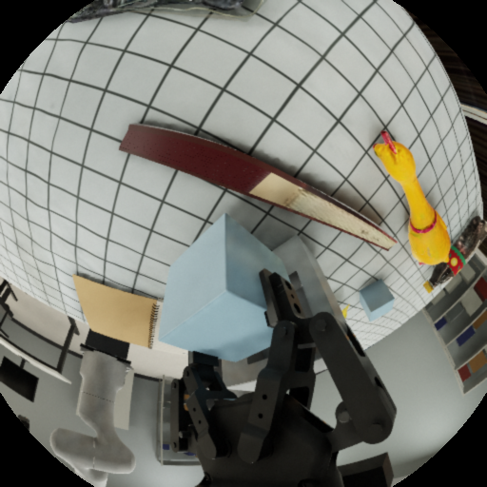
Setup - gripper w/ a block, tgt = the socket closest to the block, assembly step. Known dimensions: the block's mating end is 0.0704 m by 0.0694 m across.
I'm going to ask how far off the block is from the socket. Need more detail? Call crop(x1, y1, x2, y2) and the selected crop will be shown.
crop(110, 210, 340, 440)
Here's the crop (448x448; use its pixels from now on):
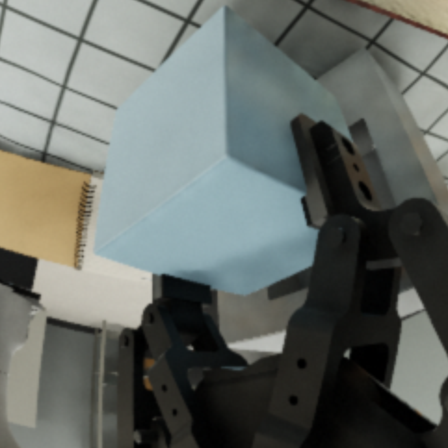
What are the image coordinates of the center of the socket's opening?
(319, 209)
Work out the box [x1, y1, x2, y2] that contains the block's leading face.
[232, 97, 386, 296]
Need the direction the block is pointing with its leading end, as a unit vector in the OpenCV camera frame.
[0.69, 0.52, 0.50]
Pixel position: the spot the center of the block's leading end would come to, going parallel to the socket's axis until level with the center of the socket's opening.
(318, 210)
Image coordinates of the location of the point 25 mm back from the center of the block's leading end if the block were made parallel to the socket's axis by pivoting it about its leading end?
(255, 175)
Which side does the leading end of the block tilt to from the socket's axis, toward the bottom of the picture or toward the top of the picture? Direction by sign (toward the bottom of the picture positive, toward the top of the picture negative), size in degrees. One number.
-3
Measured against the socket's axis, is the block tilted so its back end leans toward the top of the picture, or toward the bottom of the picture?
down
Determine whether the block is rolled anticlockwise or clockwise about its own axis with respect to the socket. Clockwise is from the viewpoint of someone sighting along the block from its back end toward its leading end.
anticlockwise
